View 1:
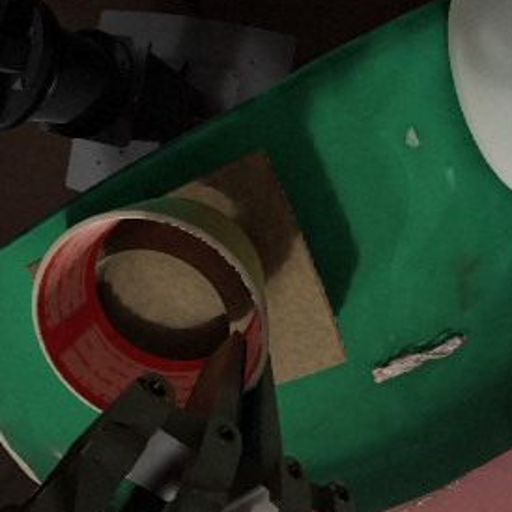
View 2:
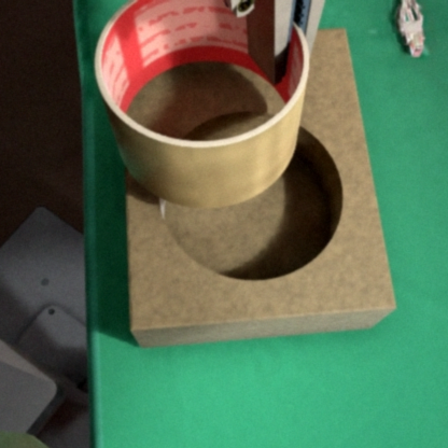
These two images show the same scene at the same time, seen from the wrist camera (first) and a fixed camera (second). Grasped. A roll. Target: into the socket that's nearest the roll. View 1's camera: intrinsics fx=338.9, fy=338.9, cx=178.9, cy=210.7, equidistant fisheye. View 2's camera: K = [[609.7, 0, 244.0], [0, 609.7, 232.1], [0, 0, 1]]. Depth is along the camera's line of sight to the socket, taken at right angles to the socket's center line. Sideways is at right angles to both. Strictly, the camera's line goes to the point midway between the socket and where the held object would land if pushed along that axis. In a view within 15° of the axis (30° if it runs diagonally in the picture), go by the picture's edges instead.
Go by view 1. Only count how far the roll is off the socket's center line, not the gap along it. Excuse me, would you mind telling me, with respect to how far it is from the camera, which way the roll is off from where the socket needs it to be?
Too near the camera

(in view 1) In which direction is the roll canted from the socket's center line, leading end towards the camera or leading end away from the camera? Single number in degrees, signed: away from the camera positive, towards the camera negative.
5

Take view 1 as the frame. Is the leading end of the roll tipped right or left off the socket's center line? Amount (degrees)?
Left, 1 degree
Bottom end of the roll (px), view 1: (172, 287)
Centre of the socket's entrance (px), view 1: (149, 326)
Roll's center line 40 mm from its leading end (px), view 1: (146, 325)
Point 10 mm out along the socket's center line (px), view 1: (142, 335)
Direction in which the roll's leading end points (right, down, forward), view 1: [0.20, -0.12, 0.97]
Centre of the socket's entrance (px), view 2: (251, 191)
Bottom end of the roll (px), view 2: (207, 128)
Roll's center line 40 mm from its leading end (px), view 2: (203, 70)
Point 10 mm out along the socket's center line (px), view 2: (253, 182)
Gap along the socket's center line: 11.1 mm
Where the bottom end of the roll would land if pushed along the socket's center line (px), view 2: (207, 140)
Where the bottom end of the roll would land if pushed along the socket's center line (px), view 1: (179, 278)
